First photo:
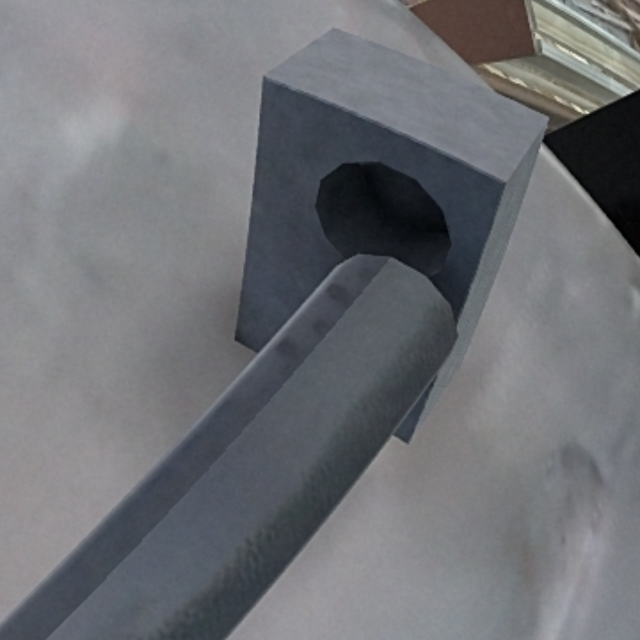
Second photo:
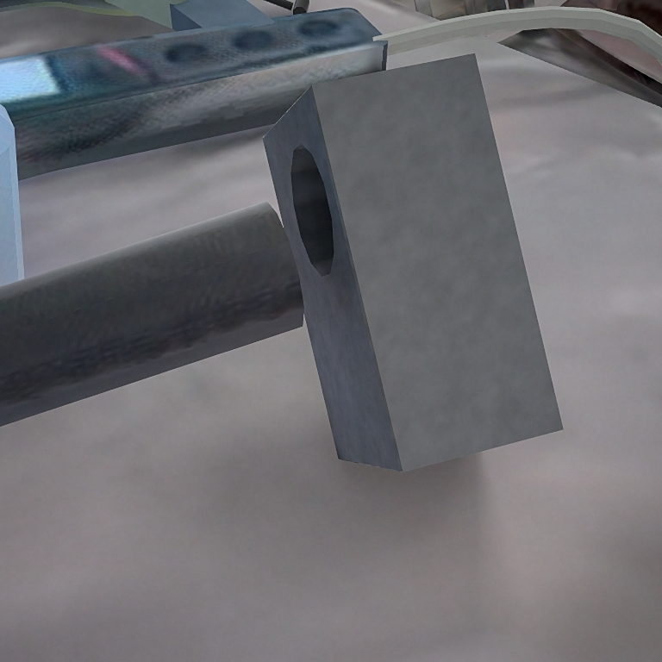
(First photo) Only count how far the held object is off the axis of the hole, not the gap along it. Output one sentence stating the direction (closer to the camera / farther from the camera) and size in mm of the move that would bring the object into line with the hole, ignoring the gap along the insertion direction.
Move it 8 mm closer to the camera.
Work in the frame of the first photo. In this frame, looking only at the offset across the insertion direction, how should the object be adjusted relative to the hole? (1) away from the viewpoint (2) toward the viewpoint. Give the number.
2
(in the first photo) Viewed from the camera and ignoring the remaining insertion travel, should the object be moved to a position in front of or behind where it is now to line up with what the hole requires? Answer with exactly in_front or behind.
in_front
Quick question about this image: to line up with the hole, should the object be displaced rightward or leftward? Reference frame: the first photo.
It should be displaced leftward.
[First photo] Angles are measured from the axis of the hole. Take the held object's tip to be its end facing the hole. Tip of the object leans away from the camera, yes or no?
No
